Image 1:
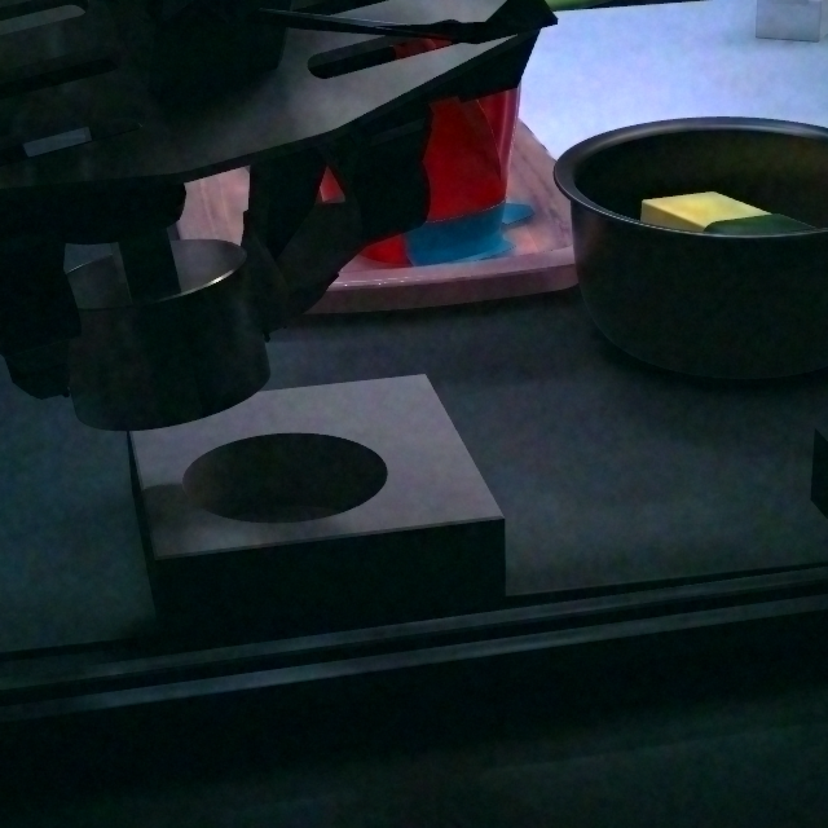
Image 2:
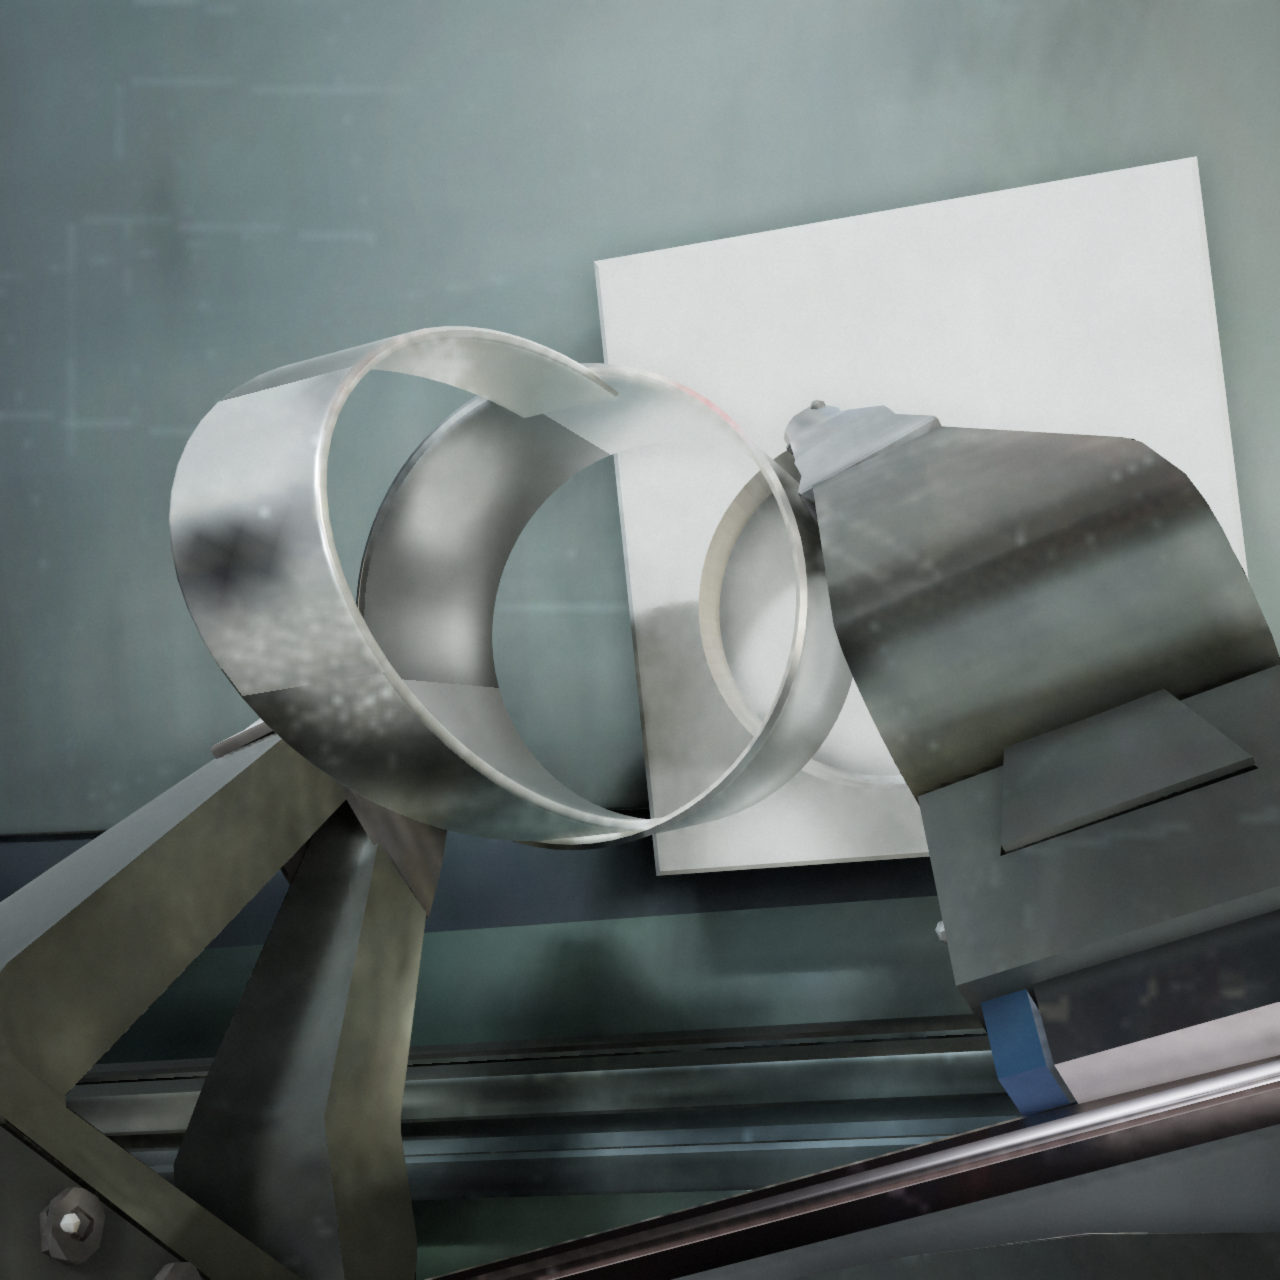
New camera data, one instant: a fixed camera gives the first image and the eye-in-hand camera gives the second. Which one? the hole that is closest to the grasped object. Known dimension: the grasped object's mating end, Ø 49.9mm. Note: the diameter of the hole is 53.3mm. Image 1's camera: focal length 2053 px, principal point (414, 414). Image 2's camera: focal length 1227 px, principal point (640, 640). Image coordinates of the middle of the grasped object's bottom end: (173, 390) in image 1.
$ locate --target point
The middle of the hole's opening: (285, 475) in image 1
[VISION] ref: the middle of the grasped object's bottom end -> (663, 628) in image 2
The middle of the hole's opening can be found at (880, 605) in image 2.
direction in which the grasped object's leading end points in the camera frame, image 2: [0.34, 0.08, 0.94]
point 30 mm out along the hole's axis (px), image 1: (279, 369)

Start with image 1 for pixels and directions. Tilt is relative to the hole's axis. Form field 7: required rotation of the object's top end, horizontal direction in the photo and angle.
Right, 8°

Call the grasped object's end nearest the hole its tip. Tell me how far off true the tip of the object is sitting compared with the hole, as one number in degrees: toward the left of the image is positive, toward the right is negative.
-8°

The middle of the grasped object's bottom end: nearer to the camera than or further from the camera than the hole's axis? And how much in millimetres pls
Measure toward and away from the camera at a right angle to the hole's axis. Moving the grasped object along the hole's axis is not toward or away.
3.9 mm nearer

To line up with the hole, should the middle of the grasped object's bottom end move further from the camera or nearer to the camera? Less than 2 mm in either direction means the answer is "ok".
further
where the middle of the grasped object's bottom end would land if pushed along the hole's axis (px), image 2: (697, 634)
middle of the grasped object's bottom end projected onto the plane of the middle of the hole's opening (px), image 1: (181, 489)
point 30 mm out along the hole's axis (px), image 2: (878, 593)

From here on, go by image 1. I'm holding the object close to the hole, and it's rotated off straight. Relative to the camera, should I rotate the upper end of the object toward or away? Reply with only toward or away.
toward
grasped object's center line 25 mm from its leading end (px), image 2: (588, 609)

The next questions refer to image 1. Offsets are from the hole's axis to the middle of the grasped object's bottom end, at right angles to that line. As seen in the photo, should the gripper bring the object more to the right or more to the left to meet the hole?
It should bring it more to the right.
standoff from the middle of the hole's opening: 27.9 mm
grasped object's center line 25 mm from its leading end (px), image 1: (151, 297)

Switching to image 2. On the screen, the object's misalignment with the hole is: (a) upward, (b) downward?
(b) downward

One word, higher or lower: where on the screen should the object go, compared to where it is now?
higher
